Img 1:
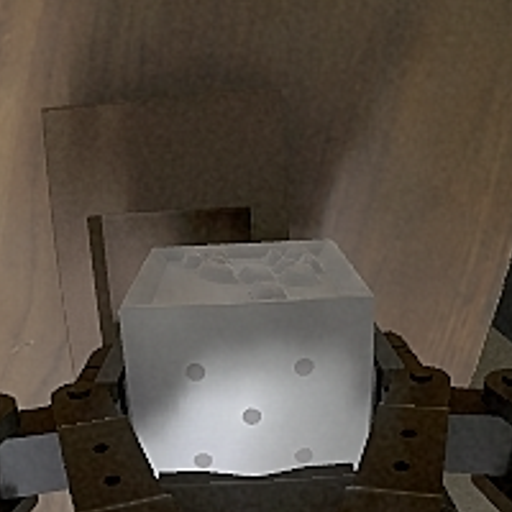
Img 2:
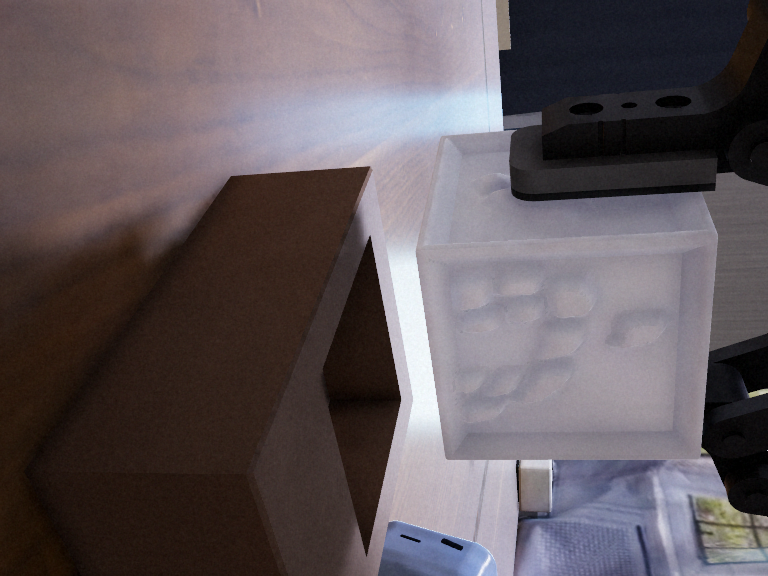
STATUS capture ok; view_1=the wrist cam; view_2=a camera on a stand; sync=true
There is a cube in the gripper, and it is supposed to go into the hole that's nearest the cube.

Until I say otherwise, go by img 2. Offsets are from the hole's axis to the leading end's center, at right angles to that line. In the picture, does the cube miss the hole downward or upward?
It misses upward in the picture.
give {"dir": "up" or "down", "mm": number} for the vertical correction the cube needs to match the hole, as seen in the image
{"dir": "down", "mm": 22.4}
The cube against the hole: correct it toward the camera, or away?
away
